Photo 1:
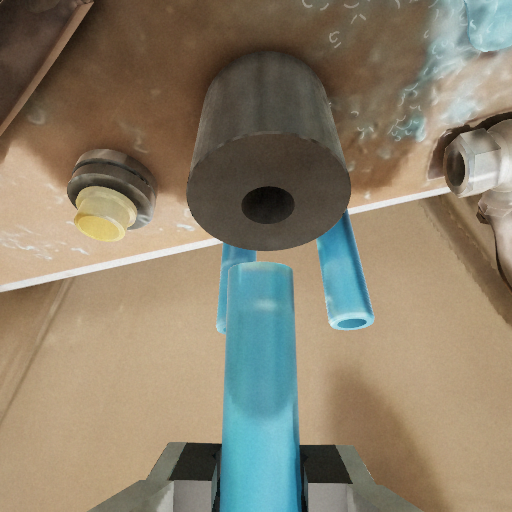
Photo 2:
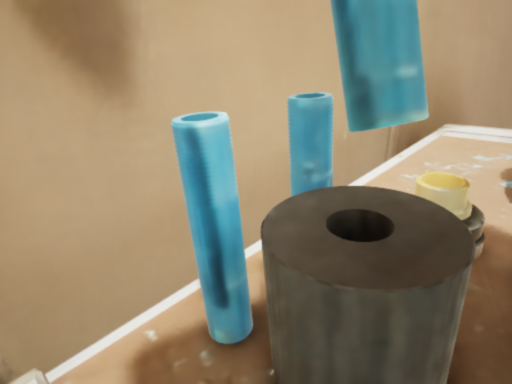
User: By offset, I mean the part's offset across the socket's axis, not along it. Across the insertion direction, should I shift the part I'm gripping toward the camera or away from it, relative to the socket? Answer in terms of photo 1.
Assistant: I should shift it away from the camera.
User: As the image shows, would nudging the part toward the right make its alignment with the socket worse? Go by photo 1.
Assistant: No
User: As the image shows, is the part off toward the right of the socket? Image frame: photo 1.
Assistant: No
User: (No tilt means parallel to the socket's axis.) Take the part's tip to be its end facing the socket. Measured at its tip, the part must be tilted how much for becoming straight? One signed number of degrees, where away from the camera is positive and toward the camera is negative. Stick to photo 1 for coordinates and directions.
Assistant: +15.5°
